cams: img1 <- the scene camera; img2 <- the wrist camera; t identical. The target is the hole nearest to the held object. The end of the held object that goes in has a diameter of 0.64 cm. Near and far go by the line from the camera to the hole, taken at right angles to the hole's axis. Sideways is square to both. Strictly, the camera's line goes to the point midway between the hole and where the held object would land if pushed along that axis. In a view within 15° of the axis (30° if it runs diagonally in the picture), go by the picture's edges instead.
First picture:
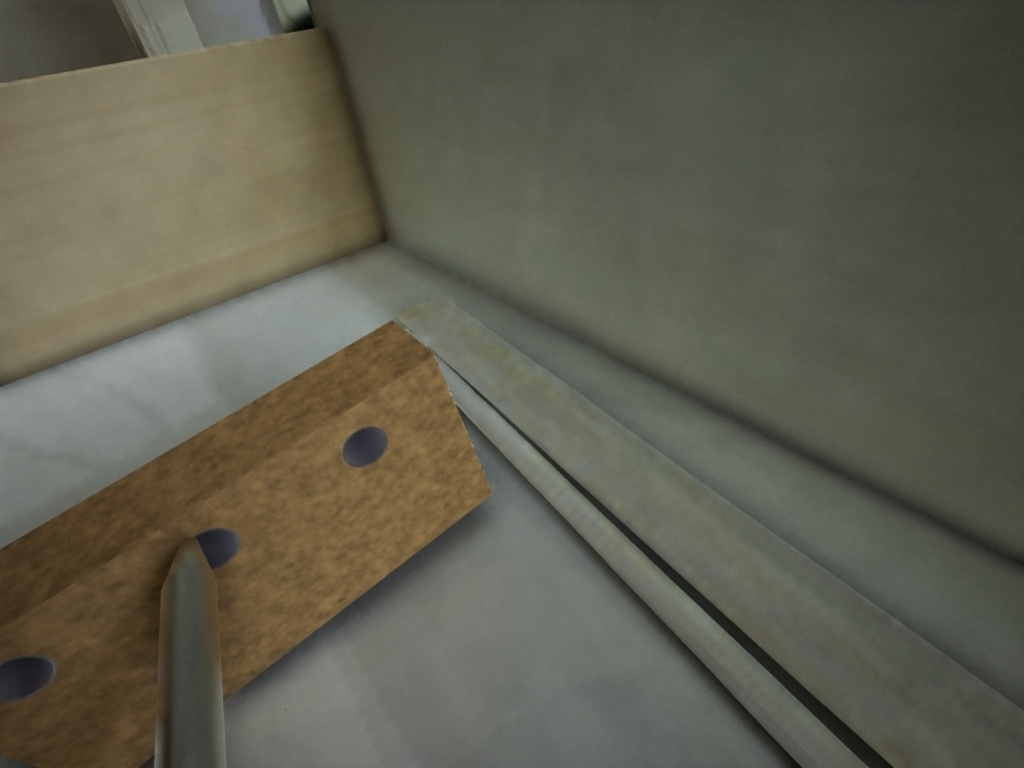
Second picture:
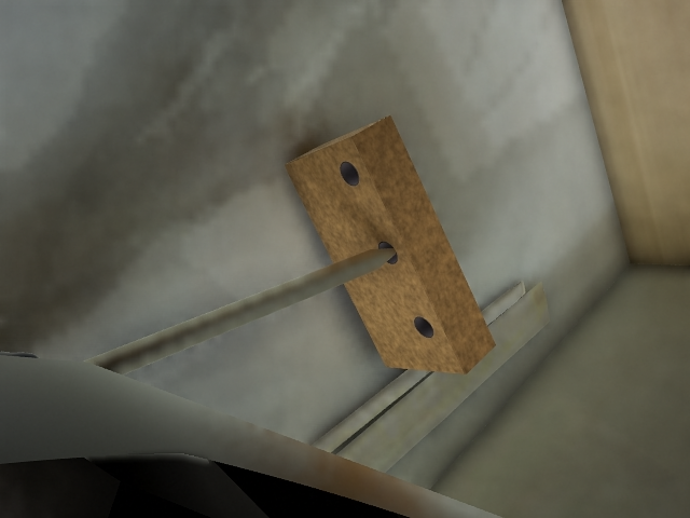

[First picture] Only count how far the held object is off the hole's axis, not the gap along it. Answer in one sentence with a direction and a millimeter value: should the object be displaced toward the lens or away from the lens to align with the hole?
It should be displaced 4.0 mm away from the lens.
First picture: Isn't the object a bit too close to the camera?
Yes
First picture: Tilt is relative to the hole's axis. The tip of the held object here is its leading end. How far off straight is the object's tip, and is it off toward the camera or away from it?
7°, toward the camera
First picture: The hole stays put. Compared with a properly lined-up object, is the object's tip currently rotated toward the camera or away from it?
The tip is rotated 7° toward the camera.
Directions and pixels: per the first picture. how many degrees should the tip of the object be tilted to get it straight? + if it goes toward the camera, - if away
-7°
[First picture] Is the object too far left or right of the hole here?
left
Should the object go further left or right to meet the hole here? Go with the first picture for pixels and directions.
right
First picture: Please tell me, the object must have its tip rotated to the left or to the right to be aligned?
To the left.
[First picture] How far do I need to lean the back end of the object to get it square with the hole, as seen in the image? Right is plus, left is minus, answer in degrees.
9°
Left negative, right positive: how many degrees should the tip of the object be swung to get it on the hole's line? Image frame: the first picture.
-9°
